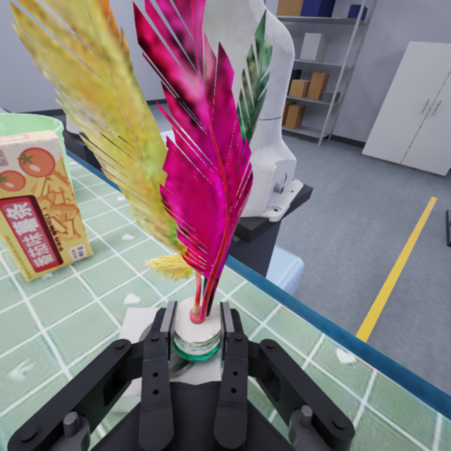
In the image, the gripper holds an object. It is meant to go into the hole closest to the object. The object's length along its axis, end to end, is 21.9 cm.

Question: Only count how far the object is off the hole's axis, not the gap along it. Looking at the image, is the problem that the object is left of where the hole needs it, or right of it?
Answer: It's right of it.
